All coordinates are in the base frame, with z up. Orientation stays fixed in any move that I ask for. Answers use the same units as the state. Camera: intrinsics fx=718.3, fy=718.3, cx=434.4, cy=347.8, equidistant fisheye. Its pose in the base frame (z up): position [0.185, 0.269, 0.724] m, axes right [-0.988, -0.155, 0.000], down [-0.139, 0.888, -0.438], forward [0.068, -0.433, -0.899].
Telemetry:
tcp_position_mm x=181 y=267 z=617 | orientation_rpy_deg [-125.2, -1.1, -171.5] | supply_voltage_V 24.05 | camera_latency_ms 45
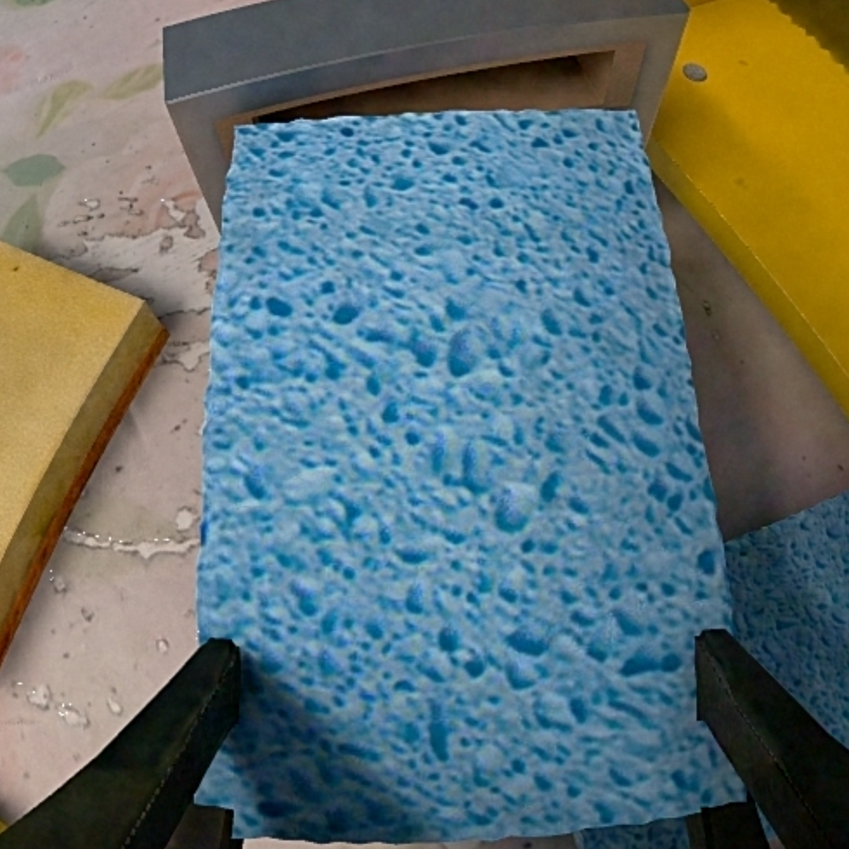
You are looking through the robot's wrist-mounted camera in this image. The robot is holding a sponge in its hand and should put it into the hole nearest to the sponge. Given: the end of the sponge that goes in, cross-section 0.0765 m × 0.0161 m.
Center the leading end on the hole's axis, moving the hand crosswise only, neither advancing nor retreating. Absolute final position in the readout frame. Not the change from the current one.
x=177 y=265 z=613
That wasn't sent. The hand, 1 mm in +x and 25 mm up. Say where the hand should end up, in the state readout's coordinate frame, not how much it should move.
x=182 y=267 z=642
